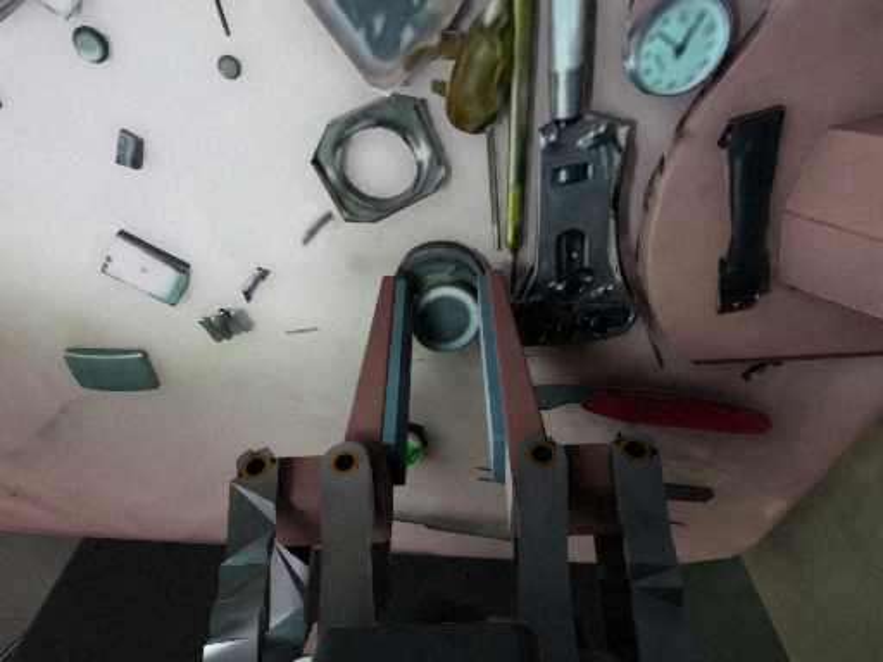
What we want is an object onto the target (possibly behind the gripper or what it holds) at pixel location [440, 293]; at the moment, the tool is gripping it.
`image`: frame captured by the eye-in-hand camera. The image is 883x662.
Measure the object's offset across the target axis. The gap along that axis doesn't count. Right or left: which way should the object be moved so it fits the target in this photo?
left
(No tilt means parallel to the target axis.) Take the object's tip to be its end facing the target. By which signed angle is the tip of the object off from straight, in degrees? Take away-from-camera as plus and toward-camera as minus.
+22°
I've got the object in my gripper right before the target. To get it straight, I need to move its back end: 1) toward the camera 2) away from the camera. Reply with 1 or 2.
2
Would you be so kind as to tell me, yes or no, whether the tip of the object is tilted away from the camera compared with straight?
Yes
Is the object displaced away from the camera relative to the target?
Yes
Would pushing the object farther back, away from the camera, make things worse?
Yes
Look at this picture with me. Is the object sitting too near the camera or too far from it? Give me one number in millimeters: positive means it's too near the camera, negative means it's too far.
-4.8 mm
